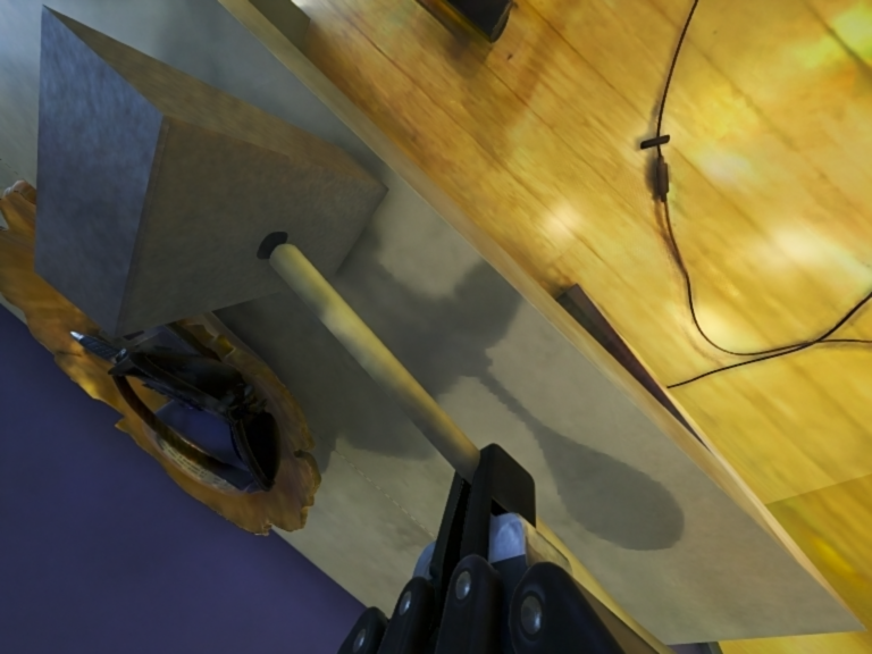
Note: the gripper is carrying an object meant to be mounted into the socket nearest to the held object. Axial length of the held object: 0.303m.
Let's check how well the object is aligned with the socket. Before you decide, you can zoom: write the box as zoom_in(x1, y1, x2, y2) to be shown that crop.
zoom_in(210, 210, 350, 350)
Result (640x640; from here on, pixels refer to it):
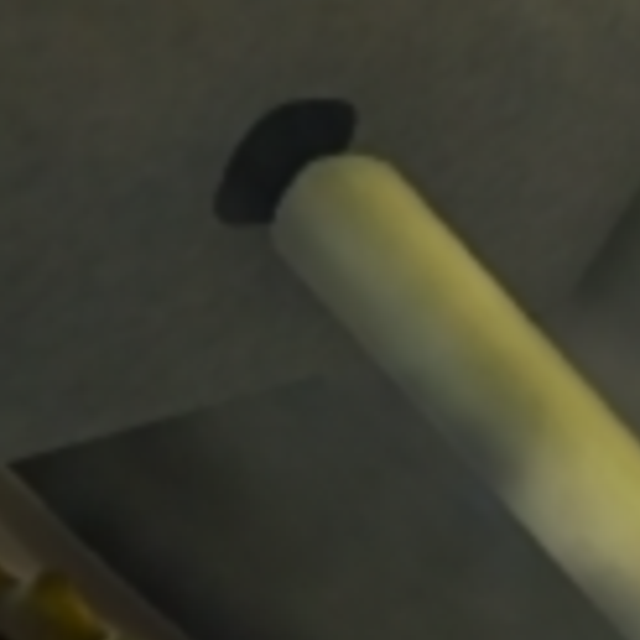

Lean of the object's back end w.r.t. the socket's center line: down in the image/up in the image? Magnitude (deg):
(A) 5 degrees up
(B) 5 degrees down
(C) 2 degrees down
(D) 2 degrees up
B

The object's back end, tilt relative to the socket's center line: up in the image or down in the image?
down

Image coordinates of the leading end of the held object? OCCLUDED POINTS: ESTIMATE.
(325, 197)

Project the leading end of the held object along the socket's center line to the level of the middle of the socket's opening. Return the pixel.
(275, 152)

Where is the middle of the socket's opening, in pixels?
(287, 163)

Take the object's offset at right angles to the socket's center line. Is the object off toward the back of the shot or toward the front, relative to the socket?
Toward the front

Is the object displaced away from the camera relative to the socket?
No

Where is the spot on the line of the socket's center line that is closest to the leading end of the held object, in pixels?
(337, 207)

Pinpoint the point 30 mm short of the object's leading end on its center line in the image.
(564, 460)

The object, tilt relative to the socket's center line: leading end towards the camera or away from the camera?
away

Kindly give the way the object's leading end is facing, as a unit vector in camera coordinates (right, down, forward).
[-0.68, -0.73, 0.06]

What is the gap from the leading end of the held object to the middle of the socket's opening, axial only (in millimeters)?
5 mm
